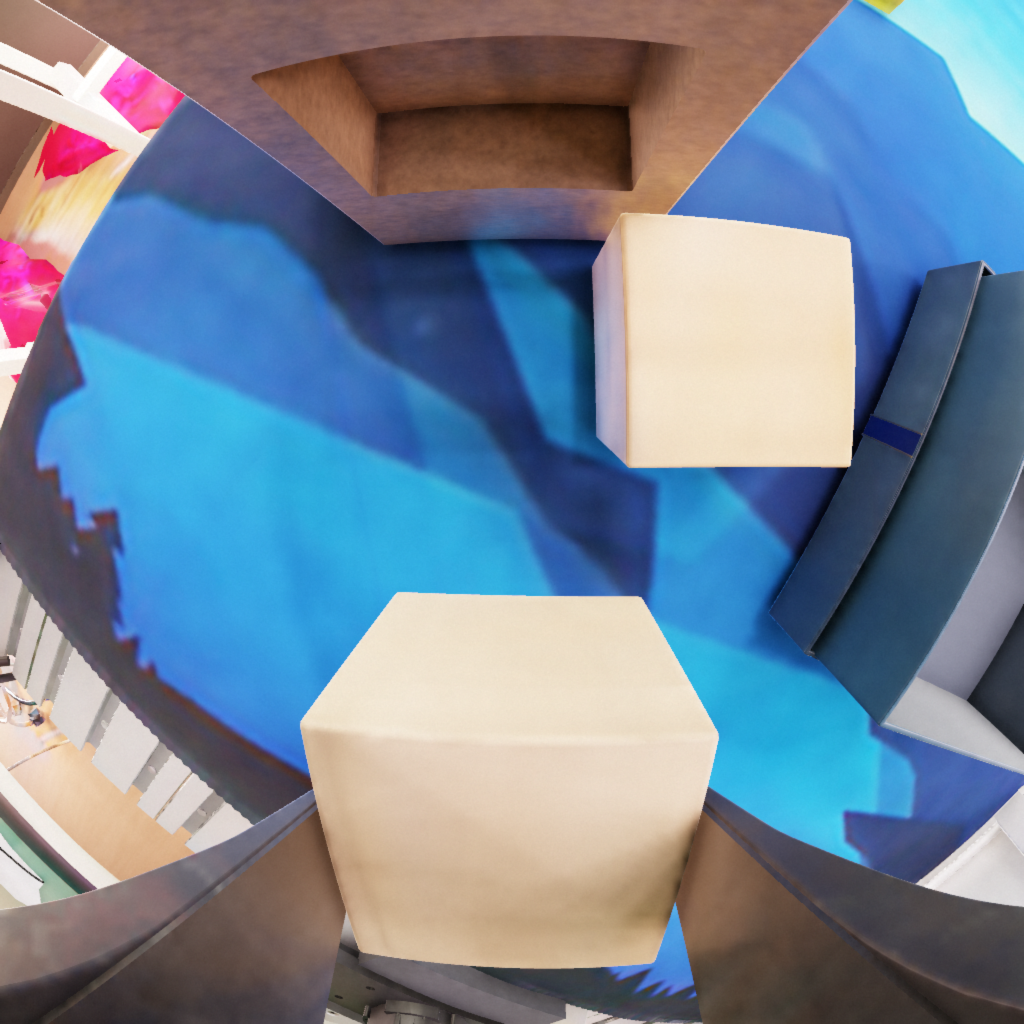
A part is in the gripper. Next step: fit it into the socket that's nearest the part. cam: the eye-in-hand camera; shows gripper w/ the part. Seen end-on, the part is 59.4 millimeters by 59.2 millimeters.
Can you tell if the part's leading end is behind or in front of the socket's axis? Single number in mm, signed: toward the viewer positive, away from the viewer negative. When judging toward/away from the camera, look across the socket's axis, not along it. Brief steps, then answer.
Leading end at (513, 647), socket at (488, 132)
Gap along the axis ≈ 94.6 mm
Pushed straight in, it lands at (515, 111)
Its miss has a component of 21.9 px toward the viewer
Scale that way ≈ 2.42 px/mm
Offset = 21.9 / 2.42 = 9.0 mm
So: 9.0

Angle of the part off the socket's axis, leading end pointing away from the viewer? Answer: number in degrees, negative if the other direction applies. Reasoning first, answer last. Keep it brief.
Leading end at (513, 647)
50 mm back along its center line: (511, 840)
If it were straight, that would be at (513, 829)
The difference has a component of 11.7 px toward the viewer
At about 3.13 px/mm, that's 11.7 / 3.13 = 3.7 mm
Its back end leans asin(3.7 / 50) = 4° that way, so its leading end points away from the viewer
So: 4

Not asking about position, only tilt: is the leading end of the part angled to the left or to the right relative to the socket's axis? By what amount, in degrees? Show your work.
Leading end at (513, 647)
50 mm back along its center line: (511, 840)
If it were straight, that would be at (513, 829)
The difference has a component of 1.6 px to the left
At about 4.39 px/mm, that's 1.6 / 4.39 = 0.4 mm
Its back end leans asin(0.4 / 50) = 0° that way
So: 0°

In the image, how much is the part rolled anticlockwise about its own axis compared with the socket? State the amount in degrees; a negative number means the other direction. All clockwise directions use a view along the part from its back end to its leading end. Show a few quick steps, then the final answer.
Across its leading end, its midline runs from (357, 639) to (672, 646)
Matched to the socket, that would run from (358, 639) to (672, 647)
So it's rolled about 0°
So: 0
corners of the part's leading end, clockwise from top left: (395, 590), (642, 595), (722, 733), (296, 721)
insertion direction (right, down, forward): [0.00, -0.97, -0.25]
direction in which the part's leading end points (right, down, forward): [0.01, -0.98, -0.18]
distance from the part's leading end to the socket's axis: 10.1 mm
